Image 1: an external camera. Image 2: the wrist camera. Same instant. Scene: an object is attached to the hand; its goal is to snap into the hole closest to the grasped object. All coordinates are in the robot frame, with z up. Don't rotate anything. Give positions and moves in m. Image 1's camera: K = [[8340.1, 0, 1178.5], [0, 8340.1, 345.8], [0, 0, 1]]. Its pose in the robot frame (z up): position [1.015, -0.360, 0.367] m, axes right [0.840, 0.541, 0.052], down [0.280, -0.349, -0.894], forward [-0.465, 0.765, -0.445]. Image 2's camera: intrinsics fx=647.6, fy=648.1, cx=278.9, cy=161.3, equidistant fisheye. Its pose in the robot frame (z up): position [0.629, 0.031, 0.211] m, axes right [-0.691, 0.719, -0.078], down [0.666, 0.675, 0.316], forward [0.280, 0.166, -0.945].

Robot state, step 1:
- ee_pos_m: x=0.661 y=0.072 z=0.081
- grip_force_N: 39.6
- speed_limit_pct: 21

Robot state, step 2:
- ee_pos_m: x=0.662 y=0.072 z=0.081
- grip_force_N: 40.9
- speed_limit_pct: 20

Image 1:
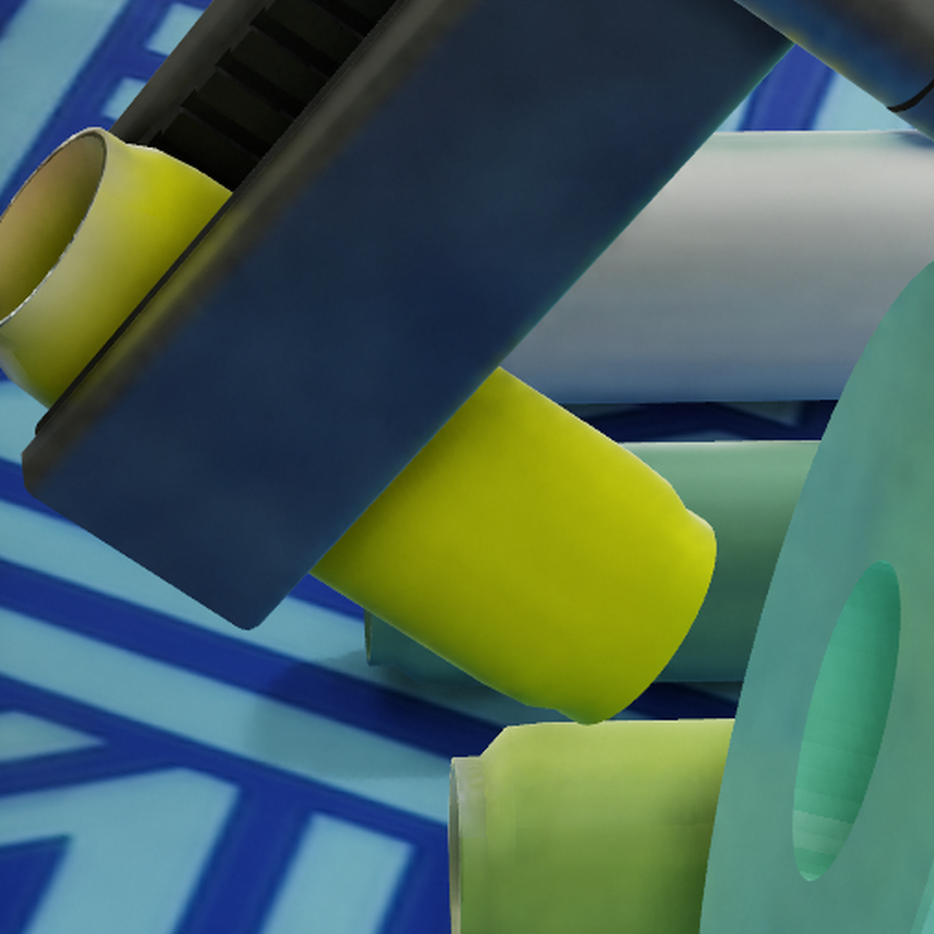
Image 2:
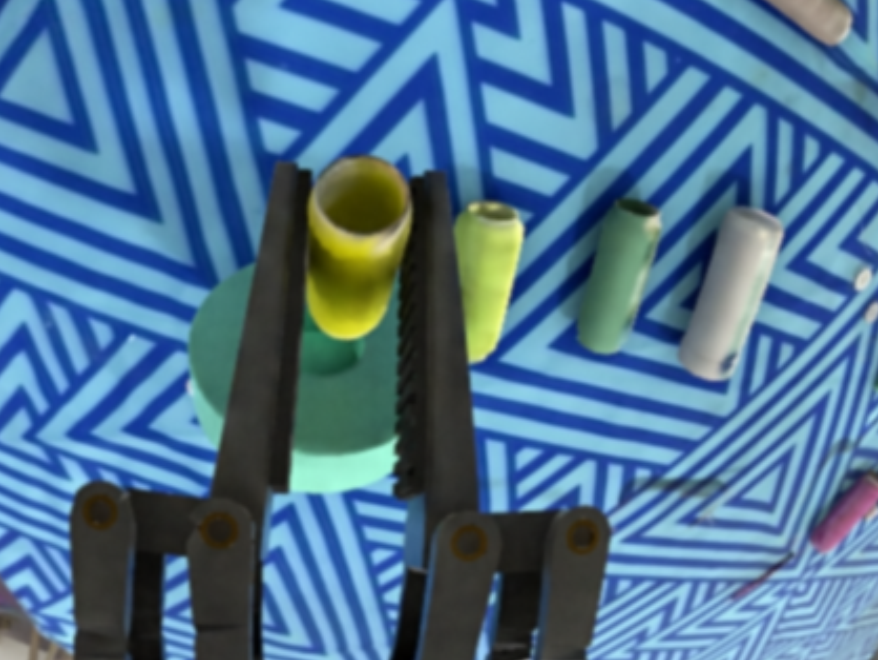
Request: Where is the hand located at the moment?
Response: x=0.662 y=0.072 z=0.081

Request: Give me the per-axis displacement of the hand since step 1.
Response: x=0.001 y=0.000 z=0.000
